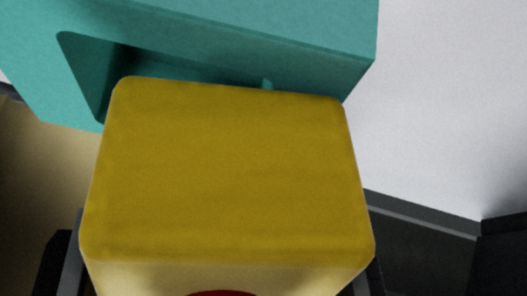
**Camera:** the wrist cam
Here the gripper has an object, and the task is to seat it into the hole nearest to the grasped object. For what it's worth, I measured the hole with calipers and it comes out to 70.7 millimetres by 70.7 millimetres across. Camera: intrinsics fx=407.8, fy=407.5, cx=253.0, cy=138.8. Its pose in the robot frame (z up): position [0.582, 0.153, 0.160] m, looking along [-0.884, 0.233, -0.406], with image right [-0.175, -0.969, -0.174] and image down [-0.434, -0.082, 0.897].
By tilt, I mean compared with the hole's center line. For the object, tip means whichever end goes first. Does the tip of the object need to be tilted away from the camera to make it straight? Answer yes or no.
no
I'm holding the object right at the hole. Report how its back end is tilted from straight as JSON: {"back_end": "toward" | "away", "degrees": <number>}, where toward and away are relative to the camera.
{"back_end": "toward", "degrees": 15.8}
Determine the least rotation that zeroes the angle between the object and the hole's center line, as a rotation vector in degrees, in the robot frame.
[-14, -11, 0]
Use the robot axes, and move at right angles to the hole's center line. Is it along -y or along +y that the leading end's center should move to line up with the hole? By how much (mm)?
+y, 24 mm
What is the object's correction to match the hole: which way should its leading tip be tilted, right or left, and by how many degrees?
Right, 8.4 degrees
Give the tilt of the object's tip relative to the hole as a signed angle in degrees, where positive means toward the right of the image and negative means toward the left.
-8.4°
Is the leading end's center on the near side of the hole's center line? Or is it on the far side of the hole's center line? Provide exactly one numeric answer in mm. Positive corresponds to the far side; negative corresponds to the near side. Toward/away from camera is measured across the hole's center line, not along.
-8
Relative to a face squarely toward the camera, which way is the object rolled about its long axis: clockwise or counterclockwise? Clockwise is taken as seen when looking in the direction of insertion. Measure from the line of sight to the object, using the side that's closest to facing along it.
clockwise
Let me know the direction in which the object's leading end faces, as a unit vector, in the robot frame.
[-0.19, 0.24, -0.95]
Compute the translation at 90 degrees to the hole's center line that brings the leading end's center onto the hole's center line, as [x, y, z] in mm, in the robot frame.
[1.9, 23.6, 0.0]
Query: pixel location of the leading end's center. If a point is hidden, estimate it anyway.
(222, 146)
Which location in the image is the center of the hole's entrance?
(170, 106)
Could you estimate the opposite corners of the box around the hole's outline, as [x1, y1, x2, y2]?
[50, 26, 277, 157]
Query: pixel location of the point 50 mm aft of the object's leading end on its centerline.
(220, 285)
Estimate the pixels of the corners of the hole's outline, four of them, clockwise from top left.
(50, 26), (277, 80), (247, 157), (97, 124)
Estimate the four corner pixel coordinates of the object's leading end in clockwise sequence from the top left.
(122, 70), (338, 93), (287, 196), (133, 186)
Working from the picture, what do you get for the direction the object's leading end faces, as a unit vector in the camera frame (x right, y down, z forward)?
[-0.04, -0.79, 0.61]
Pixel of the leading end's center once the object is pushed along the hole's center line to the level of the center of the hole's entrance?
(229, 112)
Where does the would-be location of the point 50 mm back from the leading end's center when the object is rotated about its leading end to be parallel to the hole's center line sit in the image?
(189, 290)
